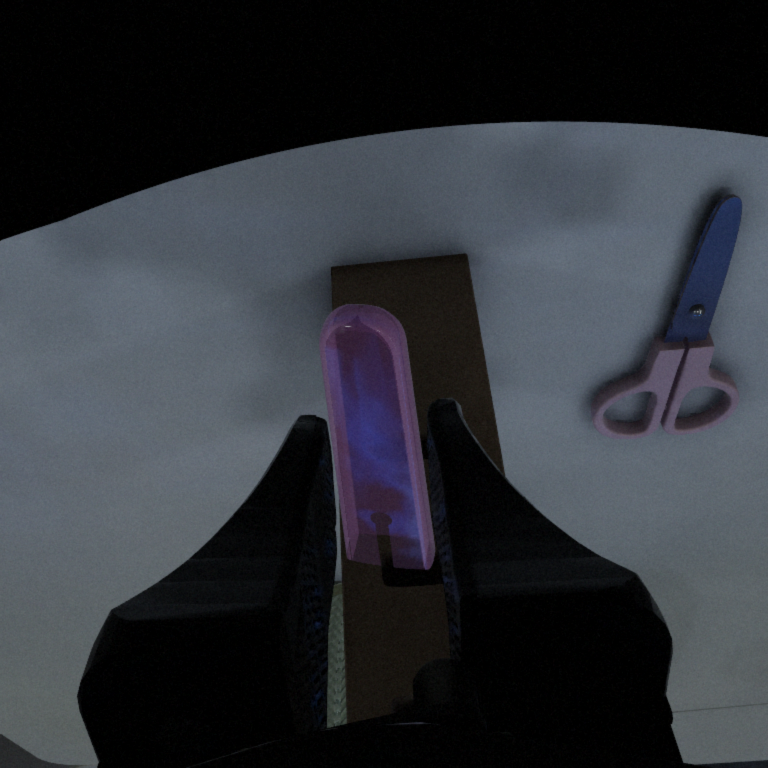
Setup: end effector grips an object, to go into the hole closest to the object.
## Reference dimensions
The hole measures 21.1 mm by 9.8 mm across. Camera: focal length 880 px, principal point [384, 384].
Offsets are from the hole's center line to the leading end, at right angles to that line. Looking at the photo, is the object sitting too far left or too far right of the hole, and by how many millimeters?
Too far left, 7.6 mm

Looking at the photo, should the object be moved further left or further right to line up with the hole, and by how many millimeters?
Further right, 7.6 mm

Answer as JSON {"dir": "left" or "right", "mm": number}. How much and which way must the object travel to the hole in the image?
{"dir": "right", "mm": 7.6}

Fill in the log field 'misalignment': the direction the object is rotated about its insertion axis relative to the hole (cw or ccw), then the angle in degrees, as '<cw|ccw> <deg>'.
cw 14

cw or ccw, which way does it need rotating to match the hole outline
ccw

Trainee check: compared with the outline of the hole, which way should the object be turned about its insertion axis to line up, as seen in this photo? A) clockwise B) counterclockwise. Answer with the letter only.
B

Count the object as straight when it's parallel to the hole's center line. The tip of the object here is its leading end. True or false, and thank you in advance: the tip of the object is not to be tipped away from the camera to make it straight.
False

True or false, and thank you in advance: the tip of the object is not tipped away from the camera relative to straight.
True

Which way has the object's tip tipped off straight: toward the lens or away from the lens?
Toward the lens, by 6°.

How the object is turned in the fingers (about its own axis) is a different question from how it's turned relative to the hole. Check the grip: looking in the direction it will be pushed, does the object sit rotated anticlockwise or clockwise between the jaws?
It sits rotated clockwise between the jaws.

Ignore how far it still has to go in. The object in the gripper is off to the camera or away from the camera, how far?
To the camera, 3.4 mm.
